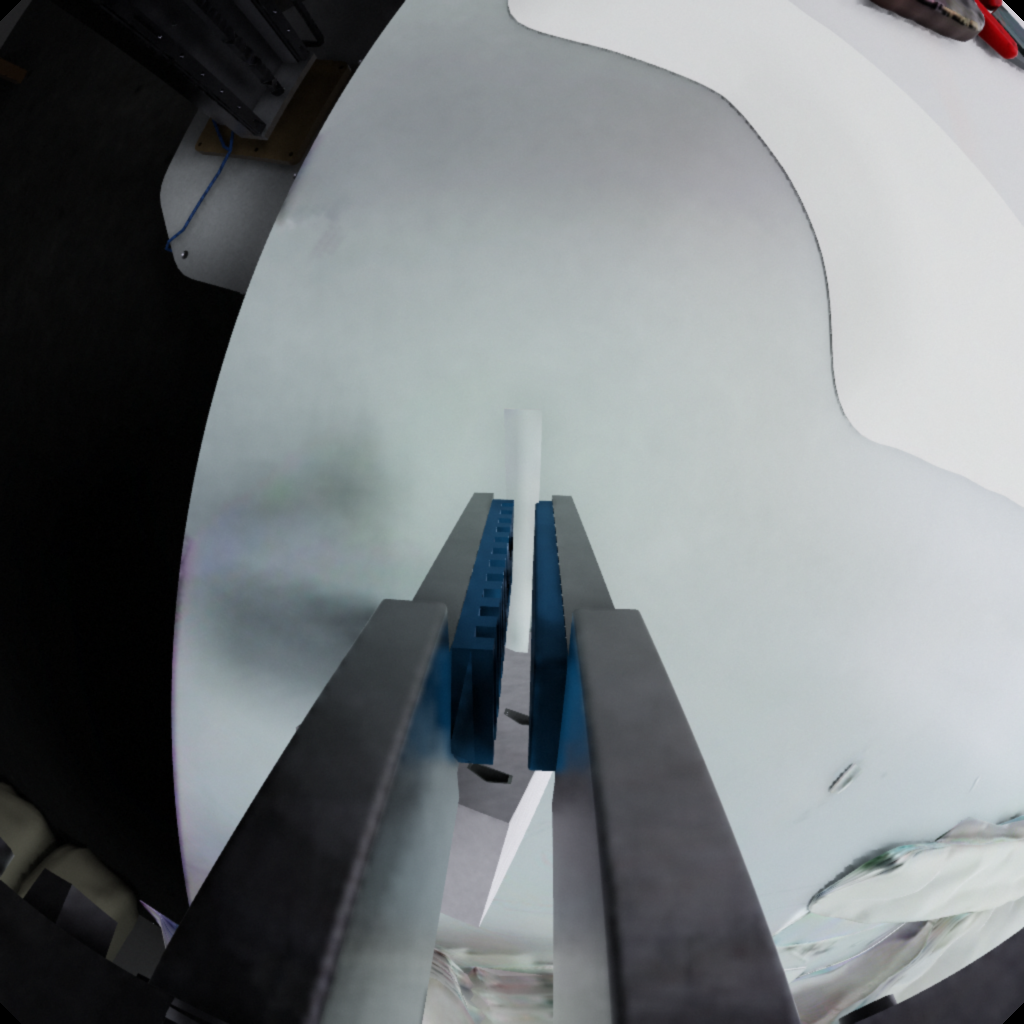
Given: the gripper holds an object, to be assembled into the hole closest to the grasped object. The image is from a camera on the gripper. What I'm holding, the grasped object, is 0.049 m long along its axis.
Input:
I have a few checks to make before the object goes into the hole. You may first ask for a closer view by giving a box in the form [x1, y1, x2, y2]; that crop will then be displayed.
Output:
[370, 470, 660, 760]
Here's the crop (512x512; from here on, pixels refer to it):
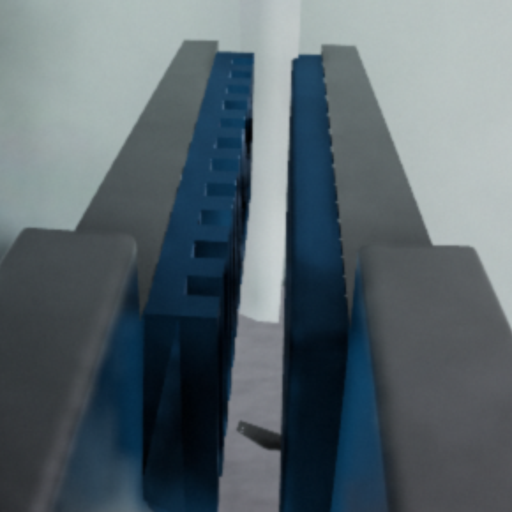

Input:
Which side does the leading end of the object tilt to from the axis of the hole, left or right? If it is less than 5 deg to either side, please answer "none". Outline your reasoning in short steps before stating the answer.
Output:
Leading end at [258, 317]
30 mm back along its center line: [264, 74]
If it were straight, that would be at [307, 70]
The difference has a component of 40.4 px left
At about 9.63 px/mm, that's 40.4 / 9.63 = 4.2 mm
Its rear end leans asin(4.2 / 30) = 8° that way, so its leading end points right
Answer: Right

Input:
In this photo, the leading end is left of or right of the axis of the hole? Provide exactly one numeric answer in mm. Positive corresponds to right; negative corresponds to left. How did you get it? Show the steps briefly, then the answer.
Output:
Leading end at [258, 317], hole at [268, 439]
Gap along the axis ≈ 16.0 mm
Pushed straight in, it lands at [235, 425]
Its miss has a component of 35.2 px left
Scale that way ≈ 8.09 px/mm
Offset = 35.2 / 8.09 = 4.4 mm
Answer: -4.4

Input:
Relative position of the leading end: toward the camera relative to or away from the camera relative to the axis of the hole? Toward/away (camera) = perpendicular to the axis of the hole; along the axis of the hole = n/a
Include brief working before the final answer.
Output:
Leading end at [258, 317], hole at [268, 439]
Gap along the axis ≈ 16.0 mm
Pushed straight in, it lands at [235, 425]
Its miss has a component of 7.4 px away from the camera
Scale that way ≈ 4.67 px/mm
Offset = 7.4 / 4.67 = 1.6 mm
Answer: Away

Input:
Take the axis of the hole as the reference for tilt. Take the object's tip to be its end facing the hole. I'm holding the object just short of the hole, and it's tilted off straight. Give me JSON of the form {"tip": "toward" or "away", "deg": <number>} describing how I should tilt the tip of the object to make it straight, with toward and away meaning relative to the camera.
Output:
{"tip": "toward", "deg": 7}

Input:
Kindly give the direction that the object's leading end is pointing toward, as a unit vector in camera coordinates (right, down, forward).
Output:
[-0.02, 0.94, 0.33]

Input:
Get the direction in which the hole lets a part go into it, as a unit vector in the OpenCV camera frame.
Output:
[-0.17, 0.96, 0.23]

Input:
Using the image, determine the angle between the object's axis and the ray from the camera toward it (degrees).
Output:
55

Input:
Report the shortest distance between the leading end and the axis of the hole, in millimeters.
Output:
4.6

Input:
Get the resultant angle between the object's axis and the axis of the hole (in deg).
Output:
11
